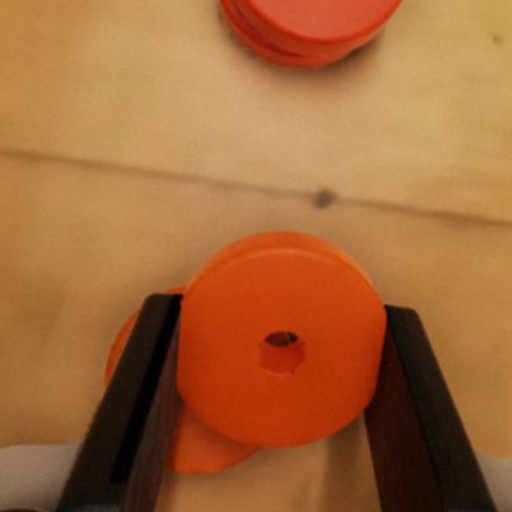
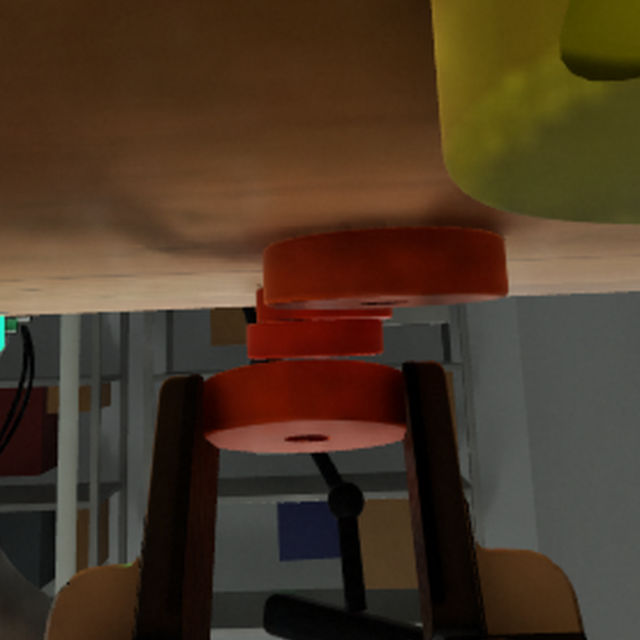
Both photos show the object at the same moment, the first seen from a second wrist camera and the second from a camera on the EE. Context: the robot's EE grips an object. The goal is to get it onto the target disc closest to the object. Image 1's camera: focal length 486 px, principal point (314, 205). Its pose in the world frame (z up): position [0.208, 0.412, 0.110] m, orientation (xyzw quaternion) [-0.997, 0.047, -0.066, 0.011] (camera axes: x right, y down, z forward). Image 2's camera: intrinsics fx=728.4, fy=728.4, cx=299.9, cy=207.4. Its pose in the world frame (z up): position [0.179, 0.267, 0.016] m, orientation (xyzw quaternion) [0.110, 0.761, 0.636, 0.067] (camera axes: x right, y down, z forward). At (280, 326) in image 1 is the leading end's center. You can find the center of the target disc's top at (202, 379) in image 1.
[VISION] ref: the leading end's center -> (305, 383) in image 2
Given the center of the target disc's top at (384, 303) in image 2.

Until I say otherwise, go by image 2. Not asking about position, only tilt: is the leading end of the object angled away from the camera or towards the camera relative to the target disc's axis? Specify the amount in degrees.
away, 15.2°

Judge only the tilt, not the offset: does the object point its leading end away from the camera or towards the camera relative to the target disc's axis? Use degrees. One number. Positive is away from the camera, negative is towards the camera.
15.2

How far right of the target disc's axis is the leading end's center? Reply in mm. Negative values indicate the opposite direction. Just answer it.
-13.5

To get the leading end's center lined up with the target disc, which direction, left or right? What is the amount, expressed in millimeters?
right, 13.5 mm

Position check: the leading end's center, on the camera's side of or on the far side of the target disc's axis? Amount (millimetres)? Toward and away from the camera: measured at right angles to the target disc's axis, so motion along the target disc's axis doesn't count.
far side, 14.2 mm

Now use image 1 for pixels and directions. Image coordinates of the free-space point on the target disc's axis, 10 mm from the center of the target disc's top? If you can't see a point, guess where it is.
(196, 397)

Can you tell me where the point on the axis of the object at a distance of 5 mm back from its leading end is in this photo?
(281, 340)

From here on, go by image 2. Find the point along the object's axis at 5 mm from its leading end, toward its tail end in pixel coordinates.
(306, 413)

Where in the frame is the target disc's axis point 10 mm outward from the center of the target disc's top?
(388, 368)

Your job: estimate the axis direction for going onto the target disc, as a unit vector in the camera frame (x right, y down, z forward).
[-0.04, -0.98, 0.18]

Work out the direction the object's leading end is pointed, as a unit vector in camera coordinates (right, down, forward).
[-0.03, -0.90, 0.44]

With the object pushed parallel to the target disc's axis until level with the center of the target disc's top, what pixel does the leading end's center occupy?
(302, 310)

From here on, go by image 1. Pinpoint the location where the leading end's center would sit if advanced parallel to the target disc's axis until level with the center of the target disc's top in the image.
(277, 313)

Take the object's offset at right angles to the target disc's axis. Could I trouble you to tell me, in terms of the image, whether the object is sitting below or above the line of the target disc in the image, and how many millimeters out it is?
Above, 12.8 mm

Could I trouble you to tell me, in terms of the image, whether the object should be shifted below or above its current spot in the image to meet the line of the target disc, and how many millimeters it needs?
Below, 12.8 mm
